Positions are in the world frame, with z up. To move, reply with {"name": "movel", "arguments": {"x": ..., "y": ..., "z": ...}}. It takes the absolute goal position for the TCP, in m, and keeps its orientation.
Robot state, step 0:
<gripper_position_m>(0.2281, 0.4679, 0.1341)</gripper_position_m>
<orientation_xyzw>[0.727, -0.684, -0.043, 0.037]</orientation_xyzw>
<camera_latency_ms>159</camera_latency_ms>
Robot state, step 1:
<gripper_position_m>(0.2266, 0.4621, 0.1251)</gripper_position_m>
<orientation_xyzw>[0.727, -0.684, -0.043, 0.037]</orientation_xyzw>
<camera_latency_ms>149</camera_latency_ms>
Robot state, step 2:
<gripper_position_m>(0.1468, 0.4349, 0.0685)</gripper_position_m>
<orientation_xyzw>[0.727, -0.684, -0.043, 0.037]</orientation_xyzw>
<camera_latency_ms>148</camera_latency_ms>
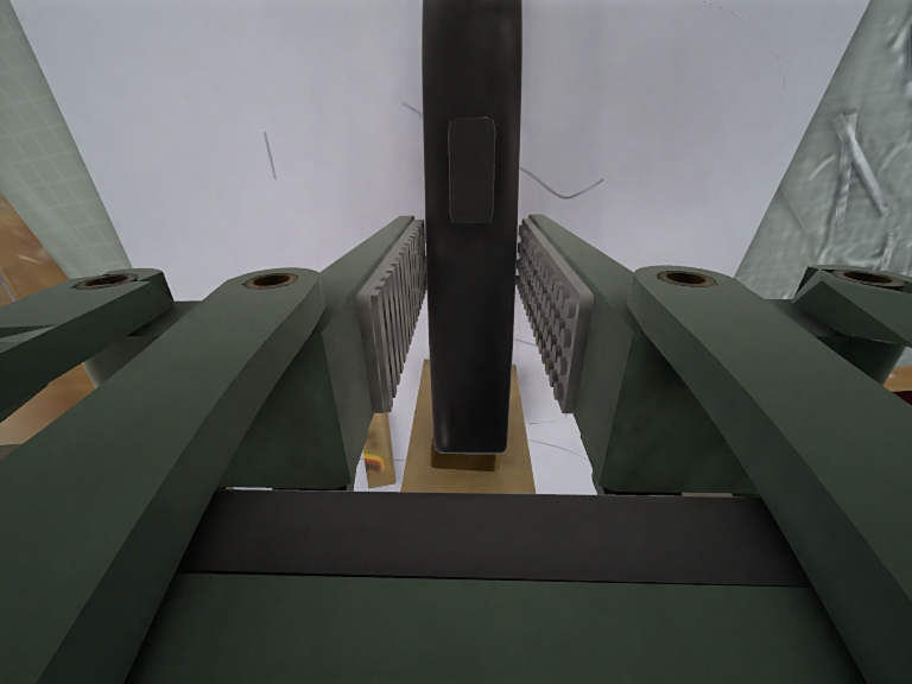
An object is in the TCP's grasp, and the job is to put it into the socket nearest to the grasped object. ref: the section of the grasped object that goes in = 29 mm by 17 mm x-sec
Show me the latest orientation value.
[0.727, -0.684, -0.043, 0.037]

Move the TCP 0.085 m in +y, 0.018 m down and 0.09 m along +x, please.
{"name": "movel", "arguments": {"x": 0.2368, "y": 0.5199, "z": 0.0505}}
